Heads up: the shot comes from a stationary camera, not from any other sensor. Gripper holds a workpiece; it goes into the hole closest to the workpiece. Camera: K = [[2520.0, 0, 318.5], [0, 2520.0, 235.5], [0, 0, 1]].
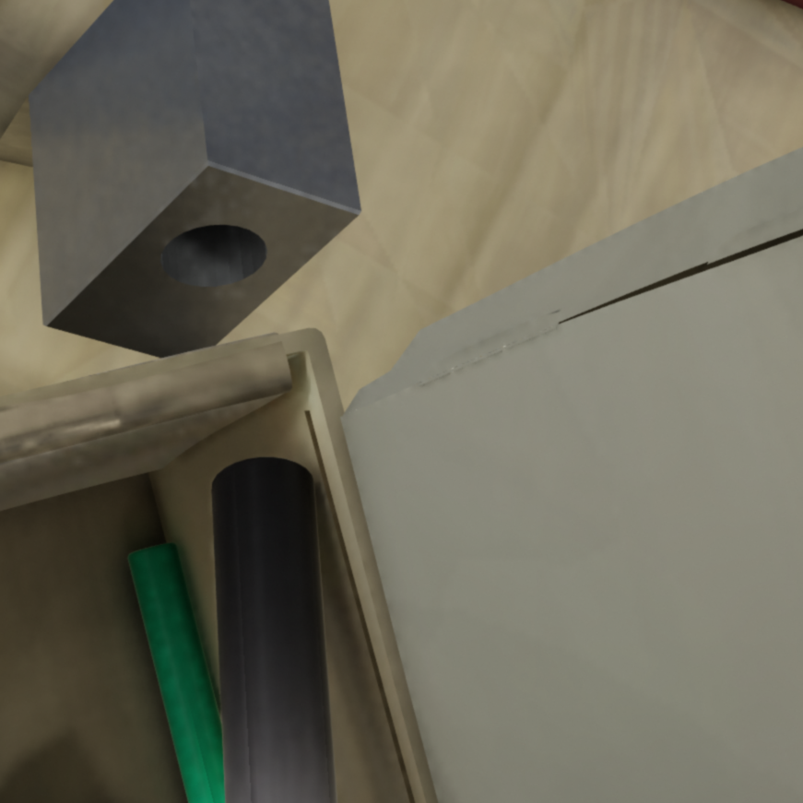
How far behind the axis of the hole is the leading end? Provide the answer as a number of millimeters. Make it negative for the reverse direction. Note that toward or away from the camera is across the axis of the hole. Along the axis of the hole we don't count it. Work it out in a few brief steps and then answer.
Leading end at (262, 481), hole at (214, 256)
Gap along the axis ≈ 39.3 mm
Pushed straight in, it lands at (236, 261)
Its miss has a component of 7.5 px away from the viewer
Scale that way ≈ 3.71 px/mm
Offset = 7.5 / 3.71 = 2.0 mm
Answer: +2.0
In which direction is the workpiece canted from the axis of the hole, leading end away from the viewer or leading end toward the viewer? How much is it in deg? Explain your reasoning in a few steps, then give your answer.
If it were straight, the workpiece would be seen about 60° from end-on
It's seen about 59° from end-on
Its back end leans 60 - 59 = 1° toward the viewer, so its leading end points away from the viewer
Answer: away, 1 degree
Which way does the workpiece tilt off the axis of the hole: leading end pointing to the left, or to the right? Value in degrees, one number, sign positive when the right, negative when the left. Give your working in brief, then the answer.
Leading end at (262, 481)
30 mm back along its center line: (273, 668)
If it were straight, that would be at (284, 669)
The difference has a component of 11.1 px to the left
At about 7.24 px/mm, that's 11.1 / 7.24 = 1.5 mm
Its back end leans asin(1.5 / 30) = 3° that way, so its leading end points to the right
Answer: +3
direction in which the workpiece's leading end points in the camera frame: [-0.06, -0.80, 0.60]
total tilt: 3 degrees
